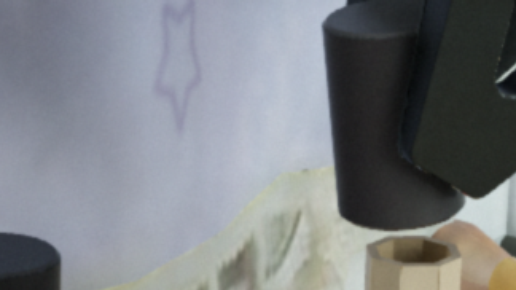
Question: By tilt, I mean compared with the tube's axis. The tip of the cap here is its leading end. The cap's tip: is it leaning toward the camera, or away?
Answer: away
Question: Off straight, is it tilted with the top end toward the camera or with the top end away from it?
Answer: Top toward
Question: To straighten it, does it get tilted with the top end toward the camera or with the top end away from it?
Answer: Top away
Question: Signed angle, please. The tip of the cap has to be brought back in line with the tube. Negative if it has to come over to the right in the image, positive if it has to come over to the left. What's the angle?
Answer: 7°
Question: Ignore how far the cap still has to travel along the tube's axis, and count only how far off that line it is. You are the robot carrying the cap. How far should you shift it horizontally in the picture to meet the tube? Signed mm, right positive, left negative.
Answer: +2.0 mm
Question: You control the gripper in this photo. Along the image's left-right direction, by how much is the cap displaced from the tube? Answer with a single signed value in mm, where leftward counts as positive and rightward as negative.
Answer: +2.0 mm
